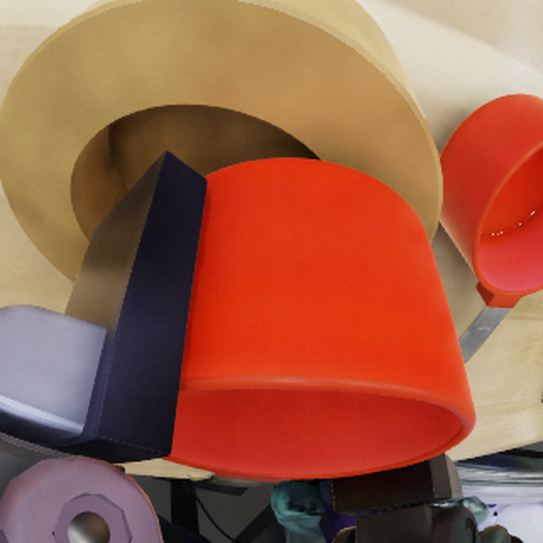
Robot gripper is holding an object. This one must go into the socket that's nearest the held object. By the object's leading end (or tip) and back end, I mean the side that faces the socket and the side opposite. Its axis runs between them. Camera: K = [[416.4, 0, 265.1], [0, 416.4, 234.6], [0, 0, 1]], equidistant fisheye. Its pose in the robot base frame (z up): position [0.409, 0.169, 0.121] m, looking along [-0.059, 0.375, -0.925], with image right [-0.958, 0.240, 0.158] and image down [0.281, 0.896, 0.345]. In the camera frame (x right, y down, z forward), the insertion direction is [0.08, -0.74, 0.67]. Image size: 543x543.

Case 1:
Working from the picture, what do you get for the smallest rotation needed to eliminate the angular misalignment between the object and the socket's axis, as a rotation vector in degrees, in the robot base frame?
[0, 1, -1]
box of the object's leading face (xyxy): [157, 152, 421, 326]
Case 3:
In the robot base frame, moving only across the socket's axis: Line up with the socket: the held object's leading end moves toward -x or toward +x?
+x
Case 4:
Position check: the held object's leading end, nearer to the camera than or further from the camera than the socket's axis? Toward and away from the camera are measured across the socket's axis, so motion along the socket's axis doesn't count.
further
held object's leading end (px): (289, 259)
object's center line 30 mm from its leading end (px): (285, 416)
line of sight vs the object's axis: 51°
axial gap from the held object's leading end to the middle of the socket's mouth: 2.3 mm
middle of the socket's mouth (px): (203, 229)
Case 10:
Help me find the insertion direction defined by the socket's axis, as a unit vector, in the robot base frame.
[-0.32, -0.39, -0.86]
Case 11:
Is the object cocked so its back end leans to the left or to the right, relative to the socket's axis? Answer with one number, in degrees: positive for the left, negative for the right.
-1
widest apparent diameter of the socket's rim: 282 px
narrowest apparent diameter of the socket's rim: 196 px
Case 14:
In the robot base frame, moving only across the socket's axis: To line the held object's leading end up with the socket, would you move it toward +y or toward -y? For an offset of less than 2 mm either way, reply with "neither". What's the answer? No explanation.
-y
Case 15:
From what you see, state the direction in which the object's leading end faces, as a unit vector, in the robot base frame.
[-0.30, -0.39, -0.87]
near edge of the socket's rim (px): (208, 104)
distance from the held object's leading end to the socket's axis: 16.7 mm
